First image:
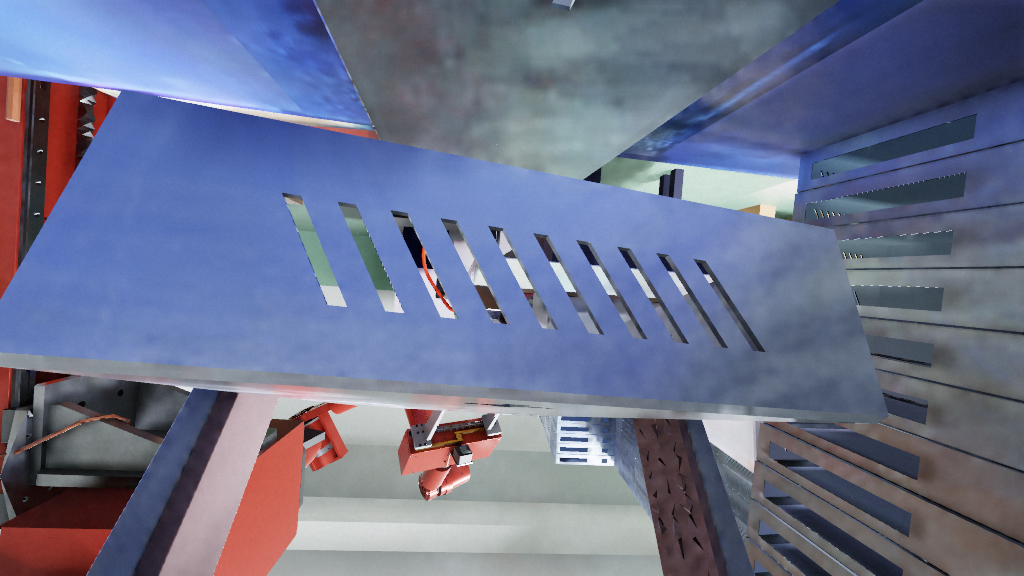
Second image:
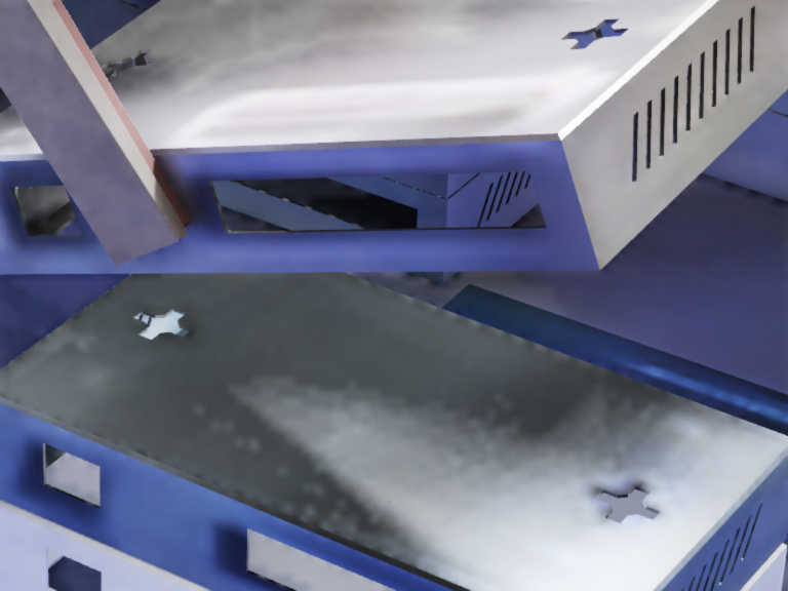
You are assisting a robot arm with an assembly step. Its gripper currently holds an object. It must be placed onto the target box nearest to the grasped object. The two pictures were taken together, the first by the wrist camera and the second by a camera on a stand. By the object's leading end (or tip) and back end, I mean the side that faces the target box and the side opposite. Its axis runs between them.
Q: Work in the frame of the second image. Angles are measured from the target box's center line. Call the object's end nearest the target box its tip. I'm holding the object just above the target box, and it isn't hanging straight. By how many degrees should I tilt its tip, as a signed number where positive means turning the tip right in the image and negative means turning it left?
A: -19.5°
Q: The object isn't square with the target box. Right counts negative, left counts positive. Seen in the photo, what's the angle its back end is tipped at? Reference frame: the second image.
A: 19.5°
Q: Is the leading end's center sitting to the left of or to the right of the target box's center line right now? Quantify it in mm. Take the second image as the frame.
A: 3 mm left
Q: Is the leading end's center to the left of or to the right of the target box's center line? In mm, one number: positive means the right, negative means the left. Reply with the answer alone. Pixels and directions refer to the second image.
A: -3
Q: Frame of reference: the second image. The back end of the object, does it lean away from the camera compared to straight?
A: Yes
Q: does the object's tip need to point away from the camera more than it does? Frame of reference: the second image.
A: yes
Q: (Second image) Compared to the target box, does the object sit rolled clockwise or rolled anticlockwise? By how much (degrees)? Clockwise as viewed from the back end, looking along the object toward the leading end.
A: 0.8° clockwise
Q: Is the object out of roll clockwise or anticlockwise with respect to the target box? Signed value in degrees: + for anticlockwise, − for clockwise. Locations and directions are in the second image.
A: -0.8
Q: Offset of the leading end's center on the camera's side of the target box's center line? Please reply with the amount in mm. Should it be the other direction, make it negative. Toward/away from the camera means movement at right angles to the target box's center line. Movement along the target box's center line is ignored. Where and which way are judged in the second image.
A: 6
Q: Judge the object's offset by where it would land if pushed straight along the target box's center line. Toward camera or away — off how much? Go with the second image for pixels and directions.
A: 6 mm toward the camera.
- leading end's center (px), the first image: (471, 322)
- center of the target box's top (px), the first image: (505, 128)
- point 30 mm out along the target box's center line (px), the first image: (499, 217)
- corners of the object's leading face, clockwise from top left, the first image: (122, 89), (833, 229), (534, 364), (366, 349)
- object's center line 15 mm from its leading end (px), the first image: (467, 367)
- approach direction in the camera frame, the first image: [0.08, -1.00, -0.02]
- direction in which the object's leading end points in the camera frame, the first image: [0.05, -0.94, 0.34]
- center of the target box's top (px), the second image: (384, 412)
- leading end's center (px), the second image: (384, 170)
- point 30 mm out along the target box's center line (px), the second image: (390, 300)
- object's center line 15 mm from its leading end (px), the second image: (364, 107)
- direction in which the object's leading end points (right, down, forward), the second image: [0.29, 0.88, 0.38]
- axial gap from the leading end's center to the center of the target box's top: 66 mm
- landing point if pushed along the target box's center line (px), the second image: (372, 427)
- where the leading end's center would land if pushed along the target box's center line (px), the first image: (486, 126)
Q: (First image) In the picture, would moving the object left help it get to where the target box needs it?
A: No
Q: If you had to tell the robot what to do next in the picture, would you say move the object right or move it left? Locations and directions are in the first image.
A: I'd say move it right.
